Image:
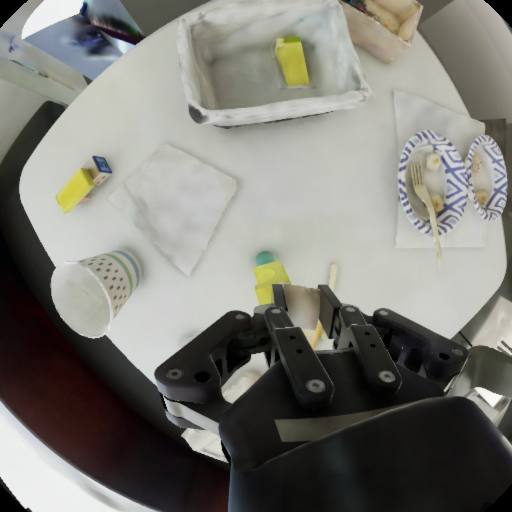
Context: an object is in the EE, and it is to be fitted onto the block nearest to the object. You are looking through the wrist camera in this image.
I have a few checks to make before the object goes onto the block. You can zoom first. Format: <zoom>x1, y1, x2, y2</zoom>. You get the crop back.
<zoom>230, 230, 360, 360</zoom>
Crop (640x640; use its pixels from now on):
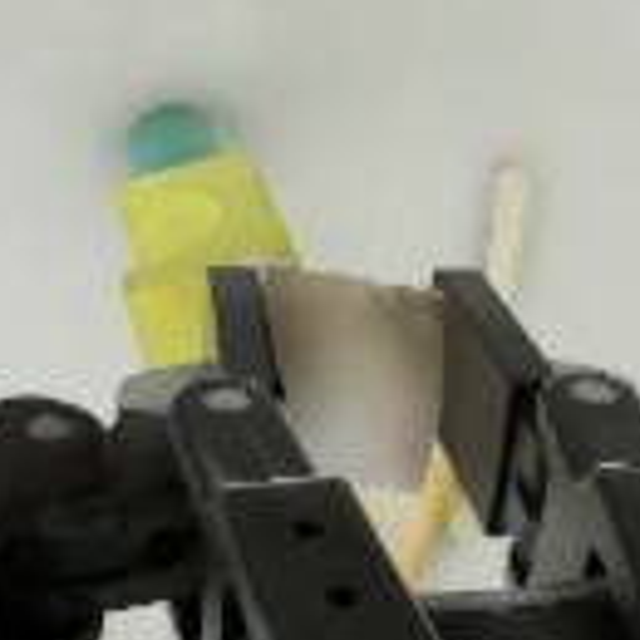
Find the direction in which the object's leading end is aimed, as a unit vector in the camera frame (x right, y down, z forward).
[-0.02, 0.07, 1.00]
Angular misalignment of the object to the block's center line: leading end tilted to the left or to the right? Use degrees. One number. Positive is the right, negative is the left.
-6
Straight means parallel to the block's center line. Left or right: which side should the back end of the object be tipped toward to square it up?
Left
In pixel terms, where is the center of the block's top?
(231,350)
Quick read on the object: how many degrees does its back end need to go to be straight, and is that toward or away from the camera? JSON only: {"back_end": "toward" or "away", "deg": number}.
{"back_end": "away", "deg": 18}
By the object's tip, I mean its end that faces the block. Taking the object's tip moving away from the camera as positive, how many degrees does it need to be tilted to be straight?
-18°
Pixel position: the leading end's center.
(311,357)
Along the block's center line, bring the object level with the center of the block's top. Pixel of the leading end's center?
(303,336)
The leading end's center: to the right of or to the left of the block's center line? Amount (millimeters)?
right, 12 mm
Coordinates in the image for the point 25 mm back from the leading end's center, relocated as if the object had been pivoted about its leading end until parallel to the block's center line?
(342,434)
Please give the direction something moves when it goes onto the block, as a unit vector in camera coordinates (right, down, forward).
[-0.03, -0.25, 0.97]
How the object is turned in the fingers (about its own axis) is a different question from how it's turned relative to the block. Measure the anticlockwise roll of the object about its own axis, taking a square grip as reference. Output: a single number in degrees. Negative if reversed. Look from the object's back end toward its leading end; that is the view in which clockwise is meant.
-10
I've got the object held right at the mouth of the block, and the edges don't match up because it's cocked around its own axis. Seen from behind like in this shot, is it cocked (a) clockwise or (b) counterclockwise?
a
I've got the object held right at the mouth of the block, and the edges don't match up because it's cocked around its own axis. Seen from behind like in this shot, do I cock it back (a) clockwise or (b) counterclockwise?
b
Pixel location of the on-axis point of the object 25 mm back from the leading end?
(343,378)
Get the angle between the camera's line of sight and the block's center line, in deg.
27 degrees
